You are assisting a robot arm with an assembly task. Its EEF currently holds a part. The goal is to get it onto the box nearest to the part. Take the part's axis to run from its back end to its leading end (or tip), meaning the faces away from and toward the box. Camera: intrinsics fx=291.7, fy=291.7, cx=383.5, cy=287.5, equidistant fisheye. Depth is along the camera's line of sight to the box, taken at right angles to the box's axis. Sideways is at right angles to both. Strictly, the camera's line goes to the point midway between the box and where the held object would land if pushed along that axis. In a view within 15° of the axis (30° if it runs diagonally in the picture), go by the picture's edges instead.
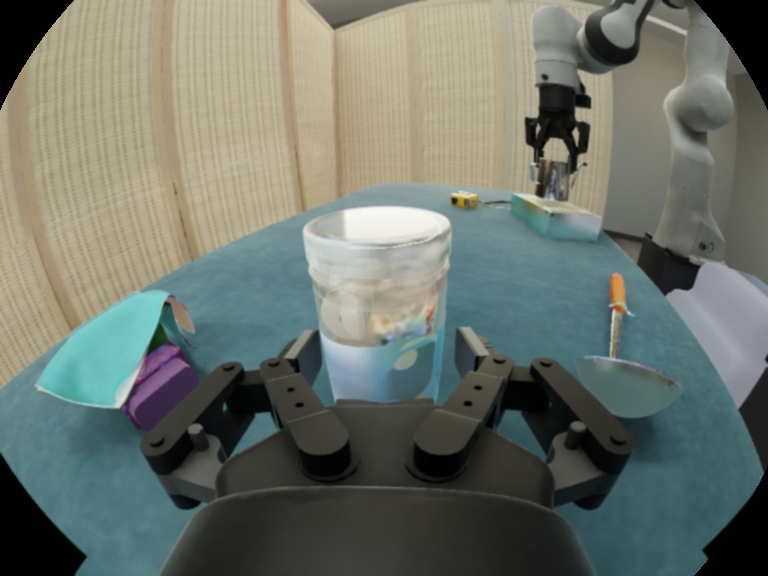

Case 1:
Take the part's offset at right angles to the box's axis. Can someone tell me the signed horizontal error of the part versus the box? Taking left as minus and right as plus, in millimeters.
-6 mm
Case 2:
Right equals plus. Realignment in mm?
6 mm
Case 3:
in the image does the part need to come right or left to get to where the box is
right
